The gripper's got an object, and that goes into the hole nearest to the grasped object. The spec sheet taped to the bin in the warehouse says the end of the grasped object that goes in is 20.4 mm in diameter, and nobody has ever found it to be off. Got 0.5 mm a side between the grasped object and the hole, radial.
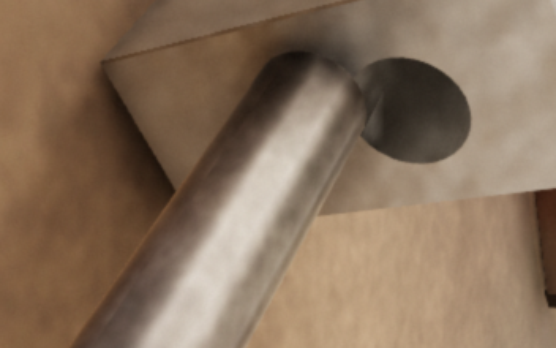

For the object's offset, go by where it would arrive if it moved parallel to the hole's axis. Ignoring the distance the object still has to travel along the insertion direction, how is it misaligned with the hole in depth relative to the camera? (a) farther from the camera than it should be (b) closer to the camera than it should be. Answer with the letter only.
a

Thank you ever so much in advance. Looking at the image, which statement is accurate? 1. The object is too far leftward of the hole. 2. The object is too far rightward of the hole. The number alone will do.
1
